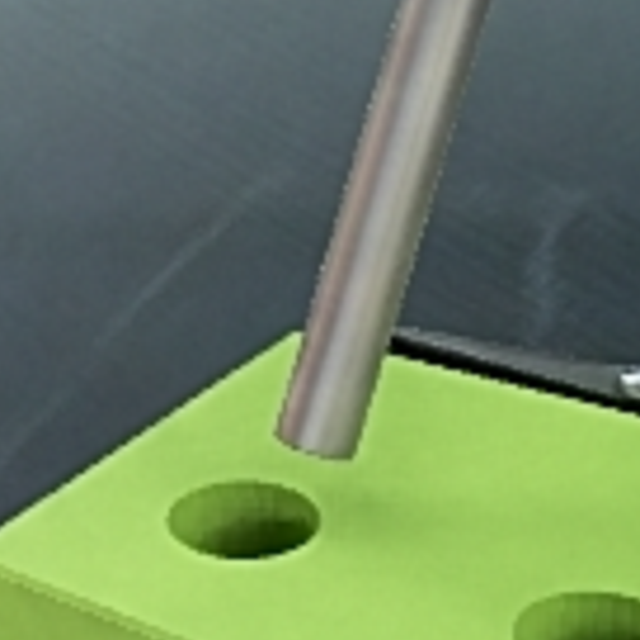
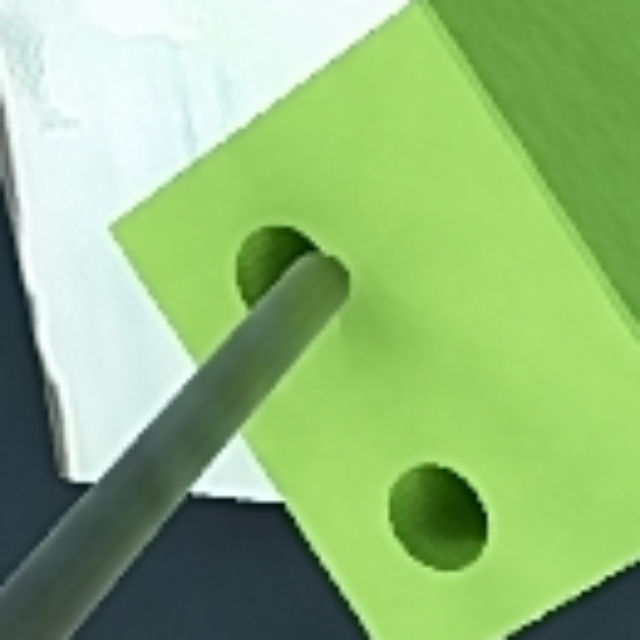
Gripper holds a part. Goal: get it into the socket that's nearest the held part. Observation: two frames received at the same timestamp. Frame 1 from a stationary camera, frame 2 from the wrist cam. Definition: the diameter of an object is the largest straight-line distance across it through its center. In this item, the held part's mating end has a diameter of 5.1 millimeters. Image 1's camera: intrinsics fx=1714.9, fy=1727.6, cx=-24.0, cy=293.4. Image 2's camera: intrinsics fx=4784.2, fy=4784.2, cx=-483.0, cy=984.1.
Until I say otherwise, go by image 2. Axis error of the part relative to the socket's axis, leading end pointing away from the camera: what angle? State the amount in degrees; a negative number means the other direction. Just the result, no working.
23

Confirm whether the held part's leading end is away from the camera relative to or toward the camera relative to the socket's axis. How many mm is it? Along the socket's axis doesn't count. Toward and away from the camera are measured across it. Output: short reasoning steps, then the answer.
Image 2: leading end at [319, 283], socket at [284, 281]
Image 1: leading end at [313, 447], socket at [243, 518]
Let g be the gap along the axis, d the offset away from image 2's camera, and s the offset downward in image 2
s ≈ 1.6 mm
In image 2 it looks -2.2 mm out along the axis: 0.61 g + 0.79 d = -2.2
In image 1 it looks 4.2 mm out along the axis: 0.86 g - 0.4 d - 0.31 s = 4.2
Solving: g = 3.1 mm, d = -5.2 mm
So: toward, 5.2 mm
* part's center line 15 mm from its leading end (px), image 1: [385, 207]
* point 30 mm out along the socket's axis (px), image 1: [224, 26]
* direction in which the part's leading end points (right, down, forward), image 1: [-0.25, 0.95, 0.16]
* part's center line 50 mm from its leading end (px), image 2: [196, 430]
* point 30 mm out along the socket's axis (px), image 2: [68, 410]
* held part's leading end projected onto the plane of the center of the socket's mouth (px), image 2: [340, 271]
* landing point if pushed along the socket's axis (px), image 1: [314, 491]
